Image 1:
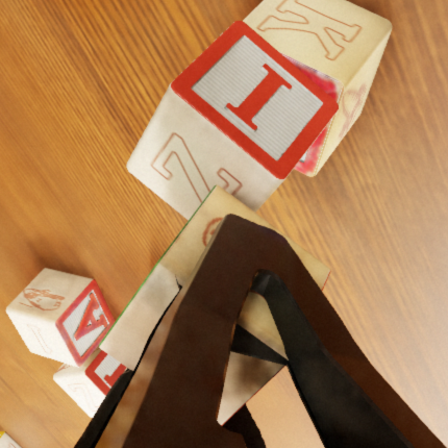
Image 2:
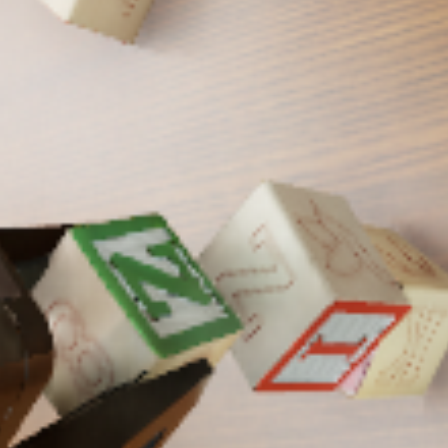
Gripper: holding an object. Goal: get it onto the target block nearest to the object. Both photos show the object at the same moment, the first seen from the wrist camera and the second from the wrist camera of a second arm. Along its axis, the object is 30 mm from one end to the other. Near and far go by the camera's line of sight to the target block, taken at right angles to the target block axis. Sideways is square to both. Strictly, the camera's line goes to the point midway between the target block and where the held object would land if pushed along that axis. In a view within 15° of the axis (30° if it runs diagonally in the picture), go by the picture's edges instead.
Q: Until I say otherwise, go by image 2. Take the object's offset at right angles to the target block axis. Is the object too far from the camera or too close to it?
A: Too far from the camera, by 19.9 mm.

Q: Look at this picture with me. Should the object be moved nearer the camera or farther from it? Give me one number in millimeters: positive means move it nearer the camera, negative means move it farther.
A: +19.9 mm

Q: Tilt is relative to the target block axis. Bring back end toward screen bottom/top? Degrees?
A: Toward screen top, 12°

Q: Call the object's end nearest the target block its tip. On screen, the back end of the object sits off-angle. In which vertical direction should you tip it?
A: Up

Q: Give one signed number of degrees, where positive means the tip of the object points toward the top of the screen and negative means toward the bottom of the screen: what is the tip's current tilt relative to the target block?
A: 12

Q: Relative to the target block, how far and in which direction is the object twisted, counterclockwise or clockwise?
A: It's twisted 2° counterclockwise.

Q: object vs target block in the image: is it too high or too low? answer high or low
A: low

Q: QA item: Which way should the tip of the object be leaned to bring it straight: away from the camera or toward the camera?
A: The tip should be leaned 7° toward the camera.

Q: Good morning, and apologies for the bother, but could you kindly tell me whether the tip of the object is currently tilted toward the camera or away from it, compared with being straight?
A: Away
